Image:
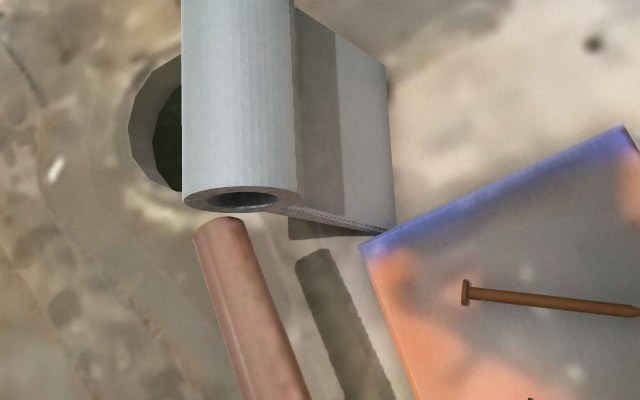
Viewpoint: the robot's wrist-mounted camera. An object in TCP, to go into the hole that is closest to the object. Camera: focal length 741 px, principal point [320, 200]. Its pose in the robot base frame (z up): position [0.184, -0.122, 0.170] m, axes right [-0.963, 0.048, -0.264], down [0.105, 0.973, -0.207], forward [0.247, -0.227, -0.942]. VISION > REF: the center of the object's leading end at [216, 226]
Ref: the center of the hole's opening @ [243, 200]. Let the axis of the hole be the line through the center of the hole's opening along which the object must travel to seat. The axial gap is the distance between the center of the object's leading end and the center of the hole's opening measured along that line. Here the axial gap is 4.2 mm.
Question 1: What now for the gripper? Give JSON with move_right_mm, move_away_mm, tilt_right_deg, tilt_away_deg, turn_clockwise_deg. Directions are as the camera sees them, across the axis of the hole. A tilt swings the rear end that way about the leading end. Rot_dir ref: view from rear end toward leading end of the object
{"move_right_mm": 4.8, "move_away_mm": -2.8, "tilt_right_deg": -17, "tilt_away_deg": 14, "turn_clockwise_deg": 0}

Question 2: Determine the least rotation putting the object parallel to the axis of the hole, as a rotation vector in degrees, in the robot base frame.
[-6, 0, -21]

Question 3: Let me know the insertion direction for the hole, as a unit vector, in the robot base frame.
[0.00, -1.00, 0.00]

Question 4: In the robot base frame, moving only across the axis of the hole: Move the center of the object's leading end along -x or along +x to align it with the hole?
-x

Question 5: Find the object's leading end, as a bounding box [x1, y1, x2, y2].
[190, 213, 242, 240]

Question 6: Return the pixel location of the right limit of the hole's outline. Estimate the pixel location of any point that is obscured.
[279, 199]

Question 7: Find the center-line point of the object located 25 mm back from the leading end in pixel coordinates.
[261, 354]

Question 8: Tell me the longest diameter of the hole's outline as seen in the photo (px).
72 px

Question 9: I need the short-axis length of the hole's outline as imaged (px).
16 px

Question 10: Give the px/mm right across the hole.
5.6

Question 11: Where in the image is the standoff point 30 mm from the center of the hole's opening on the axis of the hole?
[247, 370]

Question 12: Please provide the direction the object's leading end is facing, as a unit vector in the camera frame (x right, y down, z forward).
[-0.36, -0.85, 0.40]

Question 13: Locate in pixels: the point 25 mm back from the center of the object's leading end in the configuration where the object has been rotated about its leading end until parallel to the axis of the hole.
[219, 367]

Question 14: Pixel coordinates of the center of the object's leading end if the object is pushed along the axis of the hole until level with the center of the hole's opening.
[216, 204]
